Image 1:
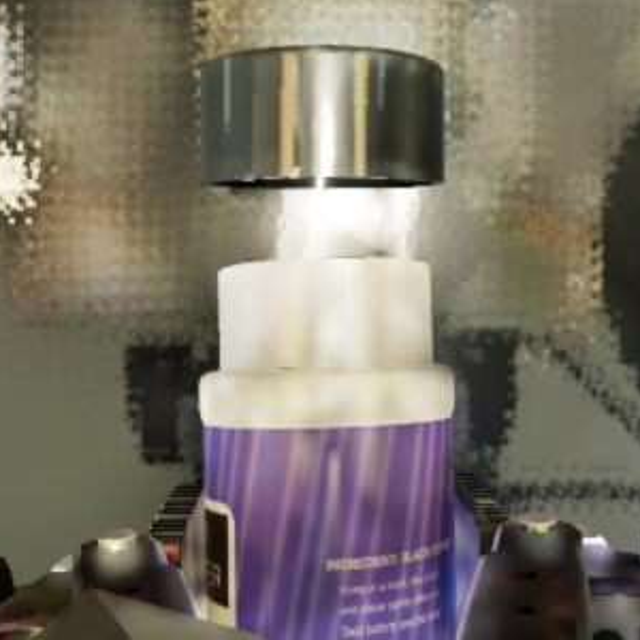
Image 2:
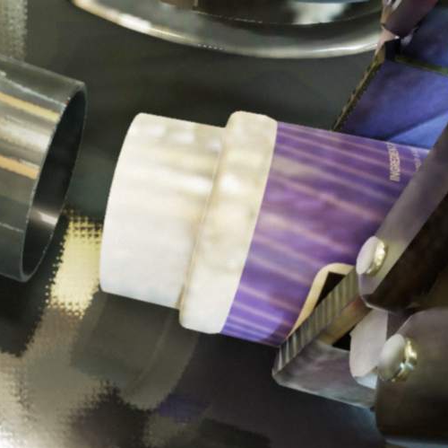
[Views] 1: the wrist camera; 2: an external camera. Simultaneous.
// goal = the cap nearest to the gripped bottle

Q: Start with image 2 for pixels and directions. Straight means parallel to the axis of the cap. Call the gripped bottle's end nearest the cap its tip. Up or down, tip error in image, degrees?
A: Down 7°
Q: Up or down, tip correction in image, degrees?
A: Up 7°
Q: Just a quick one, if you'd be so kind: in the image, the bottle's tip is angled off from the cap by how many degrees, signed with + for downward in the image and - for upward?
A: +7°
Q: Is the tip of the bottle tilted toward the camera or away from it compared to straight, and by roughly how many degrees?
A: Away from the camera, 7°
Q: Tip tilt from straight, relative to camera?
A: 7° away from the camera.
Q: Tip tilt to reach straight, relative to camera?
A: 7° toward the camera.
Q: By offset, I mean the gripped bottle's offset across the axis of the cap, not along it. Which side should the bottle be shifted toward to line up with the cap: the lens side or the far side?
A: the far side
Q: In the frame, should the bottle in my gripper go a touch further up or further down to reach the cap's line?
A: down
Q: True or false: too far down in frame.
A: False
